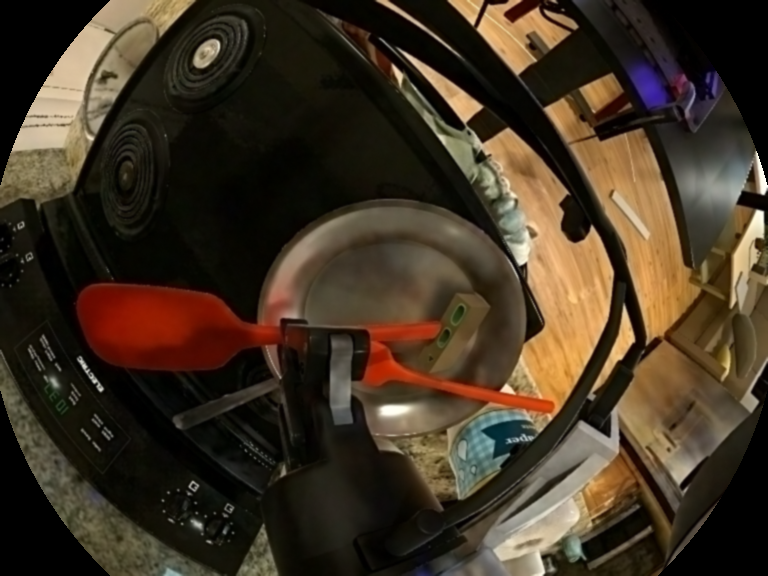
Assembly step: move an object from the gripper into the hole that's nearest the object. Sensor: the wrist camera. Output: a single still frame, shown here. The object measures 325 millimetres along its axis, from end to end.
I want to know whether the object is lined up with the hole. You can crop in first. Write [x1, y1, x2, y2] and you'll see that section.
[390, 290, 490, 390]
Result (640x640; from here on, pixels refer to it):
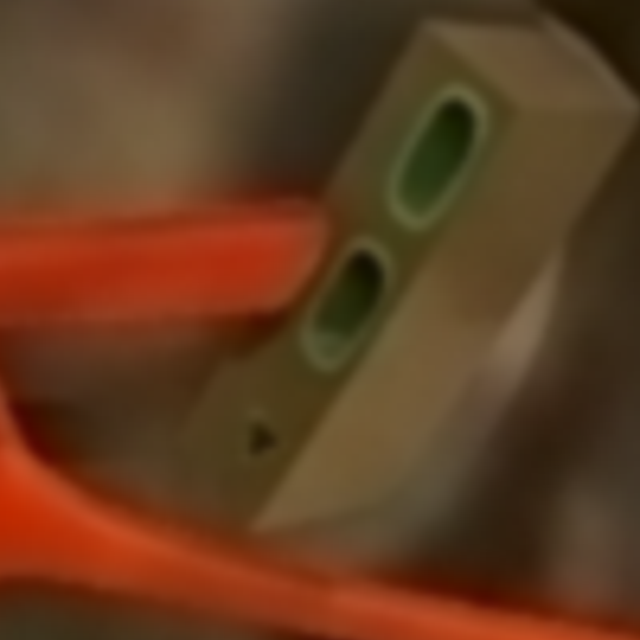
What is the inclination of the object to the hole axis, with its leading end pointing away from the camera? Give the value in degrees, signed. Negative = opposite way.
-4
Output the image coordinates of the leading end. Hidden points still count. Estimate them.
[308, 253]
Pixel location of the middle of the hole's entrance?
[345, 305]
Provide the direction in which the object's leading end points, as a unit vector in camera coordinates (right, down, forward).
[0.83, 0.05, 0.55]
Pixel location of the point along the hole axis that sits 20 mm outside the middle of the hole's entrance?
[267, 313]
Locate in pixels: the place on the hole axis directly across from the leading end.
[310, 309]
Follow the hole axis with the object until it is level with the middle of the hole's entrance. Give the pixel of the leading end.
[344, 251]
